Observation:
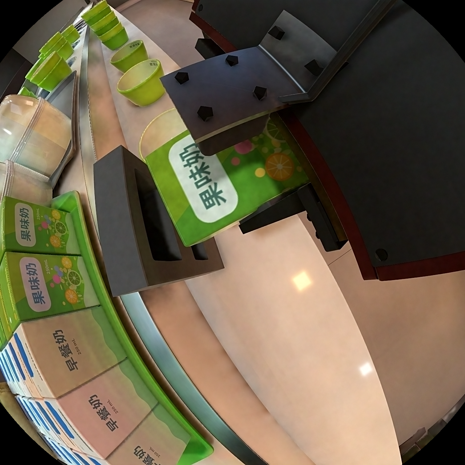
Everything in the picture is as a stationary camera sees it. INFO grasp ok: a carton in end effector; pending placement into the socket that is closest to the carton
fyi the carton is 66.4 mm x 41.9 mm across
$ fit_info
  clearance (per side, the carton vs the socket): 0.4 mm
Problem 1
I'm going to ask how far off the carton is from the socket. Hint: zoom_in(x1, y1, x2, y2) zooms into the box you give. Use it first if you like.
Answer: zoom_in(50, 60, 330, 340)
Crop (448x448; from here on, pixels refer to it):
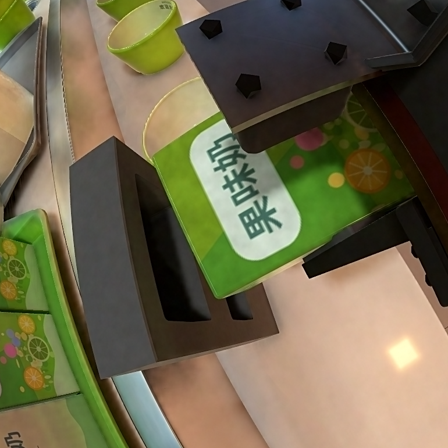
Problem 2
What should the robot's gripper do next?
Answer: Tilt the carton's back end 6.9 degrees toward the bottom of the picture, pivoting on its leading end. Twist it 10.0 degrees clockwise, as seen from its back end. Shift the carton 3.7 mm toward the bottom of the picture. Then push it straight in.
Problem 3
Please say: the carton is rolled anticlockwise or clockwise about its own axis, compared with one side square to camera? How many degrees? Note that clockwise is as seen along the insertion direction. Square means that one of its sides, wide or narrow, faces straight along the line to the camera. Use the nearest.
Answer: Clockwise, 16.9 degrees
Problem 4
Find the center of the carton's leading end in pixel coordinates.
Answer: (199, 228)
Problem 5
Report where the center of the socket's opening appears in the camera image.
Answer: (172, 250)
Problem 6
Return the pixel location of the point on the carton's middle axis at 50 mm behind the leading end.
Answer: (301, 170)
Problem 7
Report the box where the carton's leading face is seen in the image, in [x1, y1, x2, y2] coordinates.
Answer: [148, 156, 245, 301]
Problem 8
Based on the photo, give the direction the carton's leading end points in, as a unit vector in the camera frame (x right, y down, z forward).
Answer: [-0.88, 0.46, 0.14]
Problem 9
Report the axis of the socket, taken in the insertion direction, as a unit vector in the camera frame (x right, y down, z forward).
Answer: [-0.93, 0.35, 0.12]
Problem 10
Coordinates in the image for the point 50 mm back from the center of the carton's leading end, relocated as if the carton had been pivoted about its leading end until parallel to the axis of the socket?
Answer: (307, 183)
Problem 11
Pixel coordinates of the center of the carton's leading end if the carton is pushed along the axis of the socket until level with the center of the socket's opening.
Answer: (169, 242)
